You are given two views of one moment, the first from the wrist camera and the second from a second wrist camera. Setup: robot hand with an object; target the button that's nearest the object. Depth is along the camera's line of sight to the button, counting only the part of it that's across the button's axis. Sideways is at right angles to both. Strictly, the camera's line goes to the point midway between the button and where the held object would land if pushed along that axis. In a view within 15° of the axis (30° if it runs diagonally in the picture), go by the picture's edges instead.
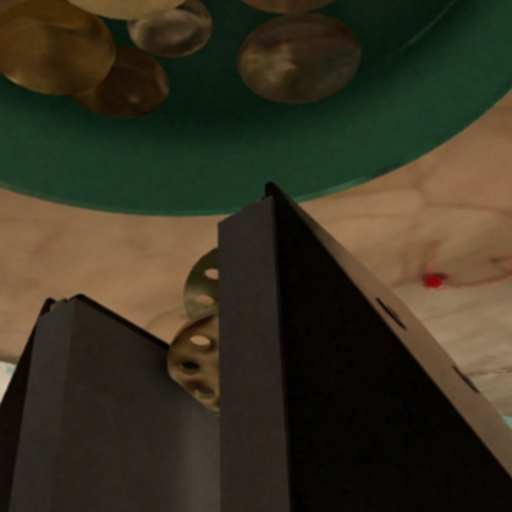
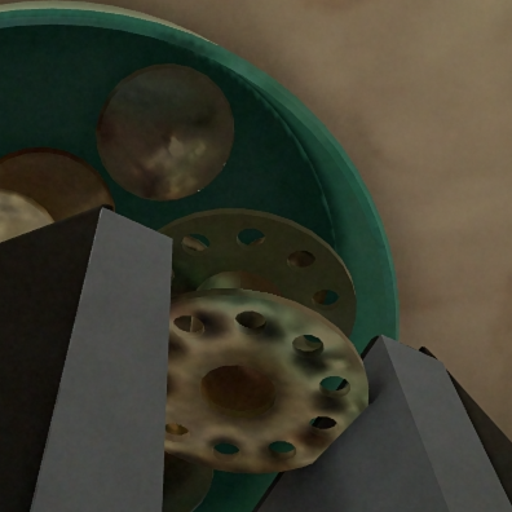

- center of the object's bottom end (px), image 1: (267,299)
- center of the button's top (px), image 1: (299,67)
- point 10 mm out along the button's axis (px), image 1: (303,124)
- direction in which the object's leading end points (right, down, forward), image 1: [0.12, -0.70, 0.70]
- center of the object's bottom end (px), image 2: (240,300)
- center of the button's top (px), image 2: (167,136)
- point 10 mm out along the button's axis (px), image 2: (179,156)
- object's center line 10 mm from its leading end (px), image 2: (232,382)
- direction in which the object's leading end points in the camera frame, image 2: [0.11, -0.60, 0.79]
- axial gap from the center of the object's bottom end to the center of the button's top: 37.1 mm
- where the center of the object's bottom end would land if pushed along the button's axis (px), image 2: (175,184)
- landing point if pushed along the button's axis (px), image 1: (256,59)
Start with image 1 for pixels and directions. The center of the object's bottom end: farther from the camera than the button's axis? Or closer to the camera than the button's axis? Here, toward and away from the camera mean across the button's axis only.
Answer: closer
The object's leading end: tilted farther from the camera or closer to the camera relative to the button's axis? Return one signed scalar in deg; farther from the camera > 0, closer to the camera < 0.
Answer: 22.4
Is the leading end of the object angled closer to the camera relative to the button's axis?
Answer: no
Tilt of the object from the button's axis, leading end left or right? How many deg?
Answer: right, 6.4°
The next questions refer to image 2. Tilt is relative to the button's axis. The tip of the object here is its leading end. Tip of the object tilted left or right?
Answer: Right
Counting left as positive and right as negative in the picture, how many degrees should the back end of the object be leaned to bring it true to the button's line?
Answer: -22.0°
